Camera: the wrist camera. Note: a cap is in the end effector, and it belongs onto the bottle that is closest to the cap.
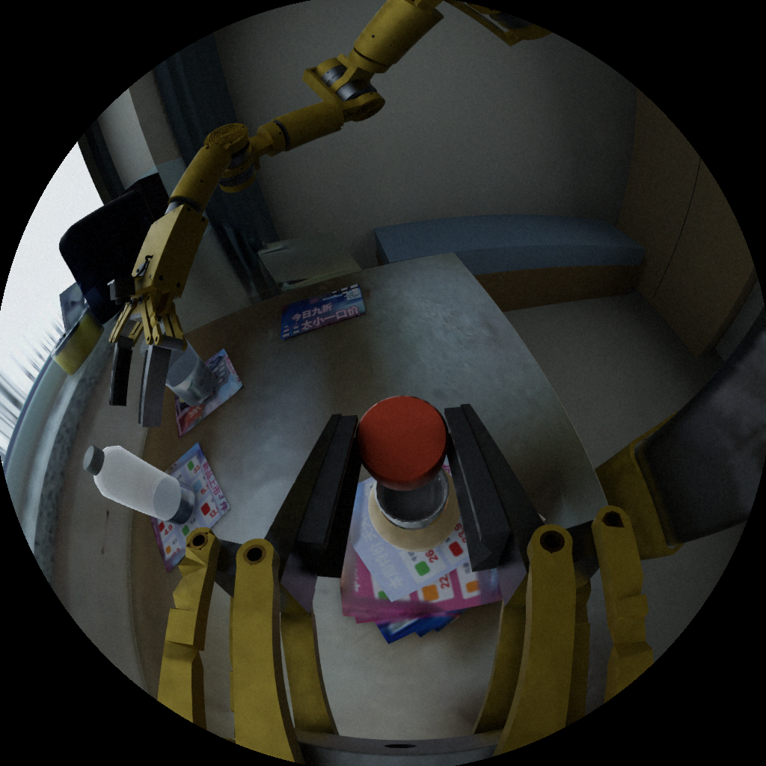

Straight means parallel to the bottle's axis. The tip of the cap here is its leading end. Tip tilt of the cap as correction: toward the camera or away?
As correction, the tip should be tilted 4.4° toward the camera.
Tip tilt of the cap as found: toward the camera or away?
As found, the tip is tilted 4.4° away from the camera.
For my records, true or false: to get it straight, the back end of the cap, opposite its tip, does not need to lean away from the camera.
False
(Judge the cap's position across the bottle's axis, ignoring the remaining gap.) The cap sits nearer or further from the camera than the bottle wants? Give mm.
Further, 18.0 mm.
